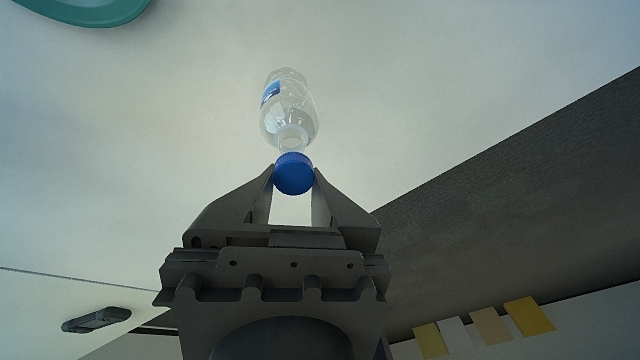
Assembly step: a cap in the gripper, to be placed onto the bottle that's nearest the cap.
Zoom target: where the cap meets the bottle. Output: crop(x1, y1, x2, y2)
crop(270, 110, 370, 210)
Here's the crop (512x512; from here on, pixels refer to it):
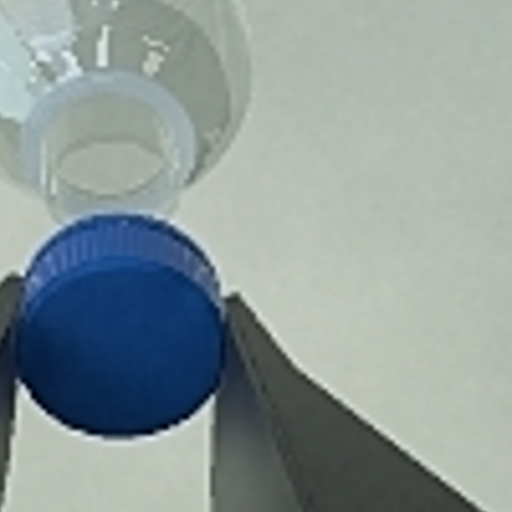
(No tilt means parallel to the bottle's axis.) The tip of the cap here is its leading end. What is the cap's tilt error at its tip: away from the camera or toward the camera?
The tip is off by 12° away from the camera.
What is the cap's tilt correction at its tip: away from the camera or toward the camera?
The tip needs 12° toward the camera.
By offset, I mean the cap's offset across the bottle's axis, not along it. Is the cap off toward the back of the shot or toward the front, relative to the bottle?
Toward the front
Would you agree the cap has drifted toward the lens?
Yes
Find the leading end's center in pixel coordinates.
(121, 304)
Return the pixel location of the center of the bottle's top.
(112, 191)
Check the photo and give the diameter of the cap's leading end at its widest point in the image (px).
202 px
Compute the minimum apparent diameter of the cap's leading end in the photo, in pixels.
175 px
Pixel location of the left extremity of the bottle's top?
(42, 196)
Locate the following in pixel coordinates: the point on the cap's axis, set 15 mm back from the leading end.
(122, 356)
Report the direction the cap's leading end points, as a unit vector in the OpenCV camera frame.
[-0.11, -0.53, 0.84]
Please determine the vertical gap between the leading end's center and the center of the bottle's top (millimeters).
32 mm
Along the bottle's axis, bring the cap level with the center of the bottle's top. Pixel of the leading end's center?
(111, 181)
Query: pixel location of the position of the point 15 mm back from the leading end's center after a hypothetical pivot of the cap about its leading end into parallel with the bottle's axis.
(128, 374)
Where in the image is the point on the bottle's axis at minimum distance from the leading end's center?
(123, 315)
